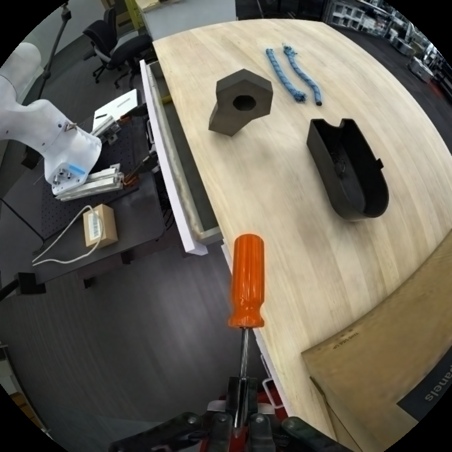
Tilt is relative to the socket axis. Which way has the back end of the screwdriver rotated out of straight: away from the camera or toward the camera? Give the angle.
Toward the camera, 23°
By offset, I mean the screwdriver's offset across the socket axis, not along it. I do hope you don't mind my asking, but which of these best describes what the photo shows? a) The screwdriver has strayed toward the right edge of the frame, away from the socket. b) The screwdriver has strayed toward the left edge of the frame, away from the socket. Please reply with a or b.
a
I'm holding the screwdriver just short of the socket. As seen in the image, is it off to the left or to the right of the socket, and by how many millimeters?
To the right, 2 mm
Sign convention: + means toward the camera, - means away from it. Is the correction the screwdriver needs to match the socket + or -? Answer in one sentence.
The correction is -.
